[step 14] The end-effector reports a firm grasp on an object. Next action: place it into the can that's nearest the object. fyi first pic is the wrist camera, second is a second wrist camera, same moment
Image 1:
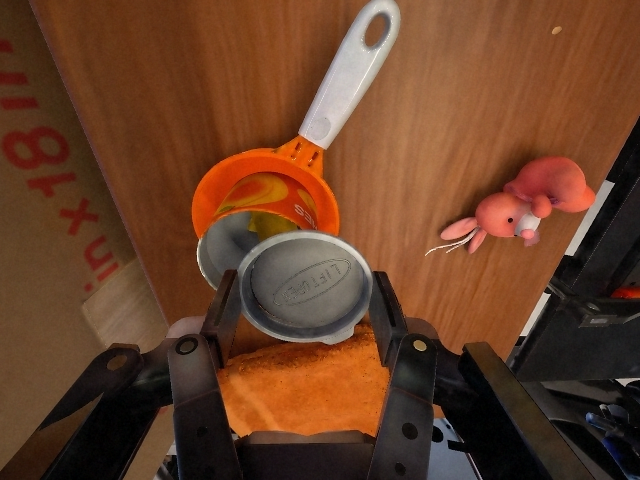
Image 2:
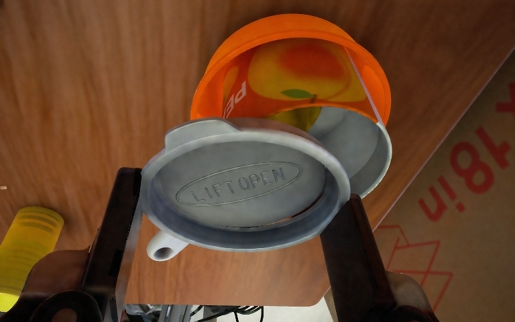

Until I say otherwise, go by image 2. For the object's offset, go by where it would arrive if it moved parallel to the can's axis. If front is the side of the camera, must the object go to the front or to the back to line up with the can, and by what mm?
To the back, 10.9 mm.

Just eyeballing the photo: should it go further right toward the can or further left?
It should go further right.

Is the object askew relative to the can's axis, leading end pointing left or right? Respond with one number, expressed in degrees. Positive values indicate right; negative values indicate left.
1
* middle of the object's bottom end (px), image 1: (305,281)
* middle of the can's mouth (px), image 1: (259,263)
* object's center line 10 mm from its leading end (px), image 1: (305,294)
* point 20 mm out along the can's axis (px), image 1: (253,289)
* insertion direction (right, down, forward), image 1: [-0.03, -0.53, 0.85]
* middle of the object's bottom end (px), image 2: (244,182)
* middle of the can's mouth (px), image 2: (305,171)
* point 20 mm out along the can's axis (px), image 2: (314,215)
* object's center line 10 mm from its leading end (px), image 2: (244,208)
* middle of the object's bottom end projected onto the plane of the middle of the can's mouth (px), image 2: (243,158)
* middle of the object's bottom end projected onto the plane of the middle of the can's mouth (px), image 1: (305,267)
